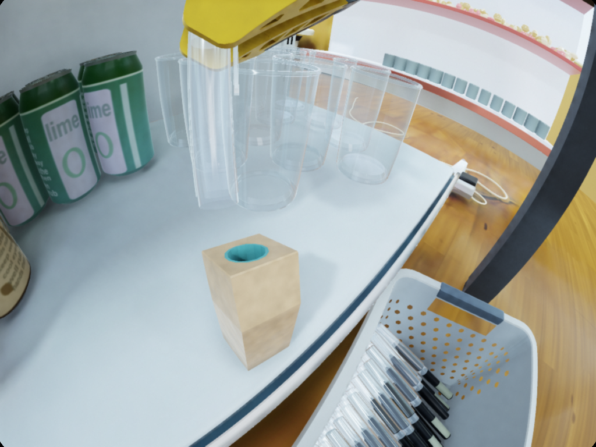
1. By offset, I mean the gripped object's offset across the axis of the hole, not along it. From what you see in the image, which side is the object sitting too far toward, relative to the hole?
The left

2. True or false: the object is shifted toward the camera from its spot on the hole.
True

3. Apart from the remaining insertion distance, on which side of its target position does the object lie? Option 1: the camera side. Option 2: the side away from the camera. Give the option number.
1
